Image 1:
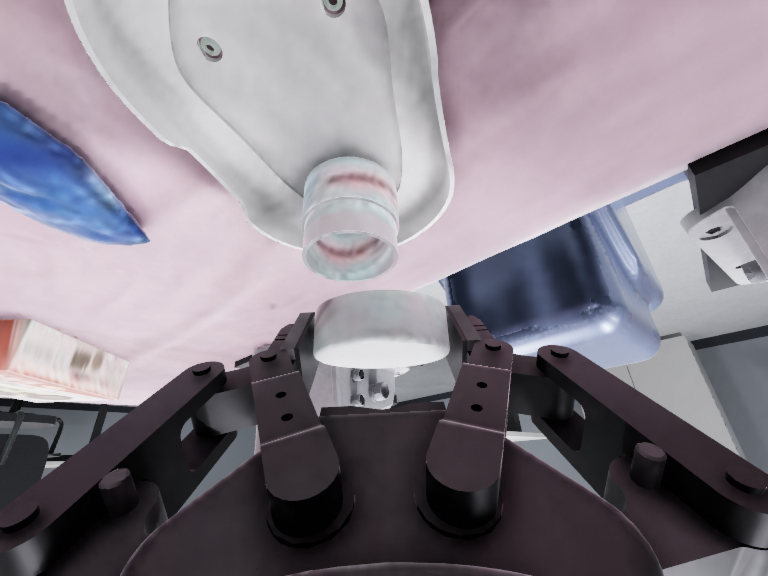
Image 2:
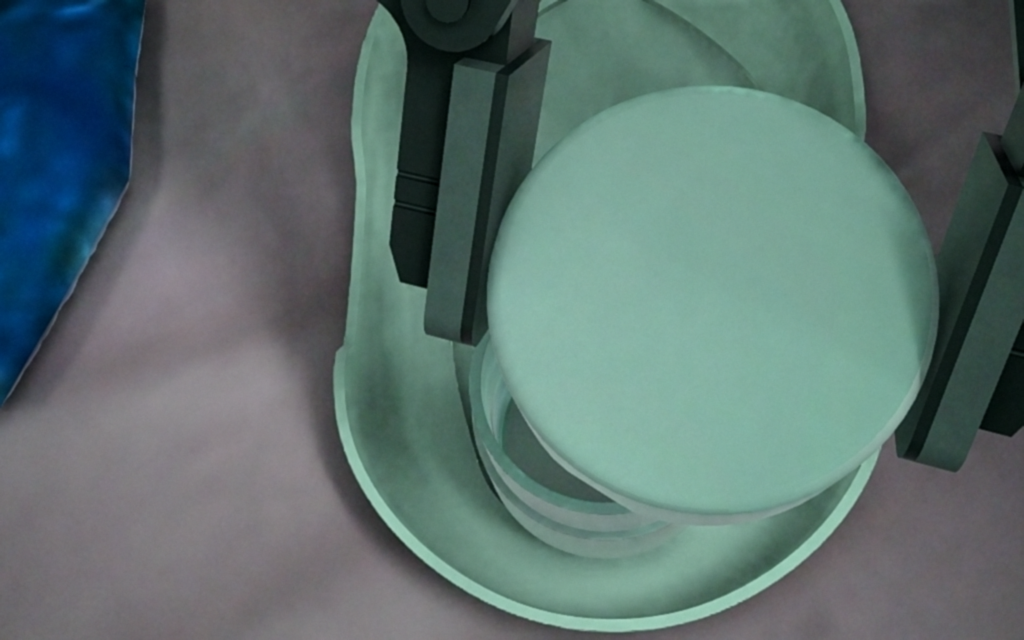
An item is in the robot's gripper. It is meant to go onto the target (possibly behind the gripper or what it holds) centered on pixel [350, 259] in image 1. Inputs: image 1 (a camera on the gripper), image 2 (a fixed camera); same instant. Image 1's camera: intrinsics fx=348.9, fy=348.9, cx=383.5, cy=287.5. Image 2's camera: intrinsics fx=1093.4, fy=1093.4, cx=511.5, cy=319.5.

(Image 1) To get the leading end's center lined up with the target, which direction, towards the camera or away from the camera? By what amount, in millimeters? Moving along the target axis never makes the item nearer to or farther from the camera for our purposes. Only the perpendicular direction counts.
Away, 3 mm

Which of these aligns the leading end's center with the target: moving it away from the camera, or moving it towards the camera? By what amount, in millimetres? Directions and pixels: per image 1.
Away, 3 mm

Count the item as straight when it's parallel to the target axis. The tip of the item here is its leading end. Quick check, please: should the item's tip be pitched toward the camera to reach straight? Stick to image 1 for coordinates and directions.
No

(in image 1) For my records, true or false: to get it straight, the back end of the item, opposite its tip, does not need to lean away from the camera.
True
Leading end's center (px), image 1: (380, 313)
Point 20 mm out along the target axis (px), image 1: (350, 297)
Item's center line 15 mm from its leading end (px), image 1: (381, 347)
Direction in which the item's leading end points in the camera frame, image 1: [-0.03, -0.92, 0.38]
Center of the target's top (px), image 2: (604, 378)
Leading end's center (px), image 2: (700, 324)
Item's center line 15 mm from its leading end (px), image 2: (706, 294)
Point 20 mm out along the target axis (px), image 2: (604, 340)
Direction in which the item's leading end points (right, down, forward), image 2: [0.11, 0.26, 0.96]
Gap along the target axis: 30 mm
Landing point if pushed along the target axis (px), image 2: (685, 383)
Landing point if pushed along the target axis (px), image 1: (378, 255)
